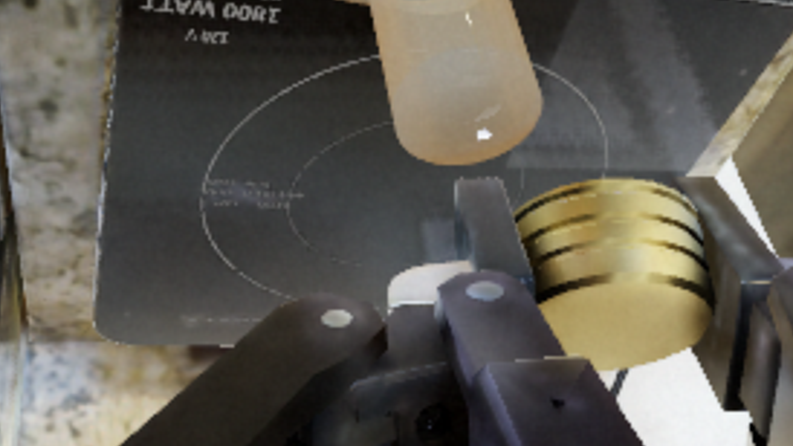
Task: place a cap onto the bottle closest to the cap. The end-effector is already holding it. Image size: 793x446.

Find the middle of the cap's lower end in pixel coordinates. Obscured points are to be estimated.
(597, 234)
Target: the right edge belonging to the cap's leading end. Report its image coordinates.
(698, 218)
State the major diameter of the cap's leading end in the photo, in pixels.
201
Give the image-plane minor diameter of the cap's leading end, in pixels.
103
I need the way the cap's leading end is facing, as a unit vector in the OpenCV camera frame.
[-0.03, -0.82, 0.57]
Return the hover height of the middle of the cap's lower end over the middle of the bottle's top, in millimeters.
23
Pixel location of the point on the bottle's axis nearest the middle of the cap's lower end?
(498, 229)
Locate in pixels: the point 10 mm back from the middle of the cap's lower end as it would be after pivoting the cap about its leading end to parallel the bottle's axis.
(615, 287)
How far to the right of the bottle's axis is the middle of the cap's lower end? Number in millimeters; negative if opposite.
+14
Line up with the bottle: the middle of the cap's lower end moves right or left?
Left
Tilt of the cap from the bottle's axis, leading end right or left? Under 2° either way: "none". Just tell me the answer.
Right
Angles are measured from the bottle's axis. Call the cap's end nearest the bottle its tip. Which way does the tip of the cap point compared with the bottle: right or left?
Right
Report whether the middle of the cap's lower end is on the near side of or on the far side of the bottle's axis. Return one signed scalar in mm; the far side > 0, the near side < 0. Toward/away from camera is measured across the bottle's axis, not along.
+9
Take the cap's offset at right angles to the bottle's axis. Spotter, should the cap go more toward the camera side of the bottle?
Yes
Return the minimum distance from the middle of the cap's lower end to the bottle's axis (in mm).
17
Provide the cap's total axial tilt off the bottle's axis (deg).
8.6
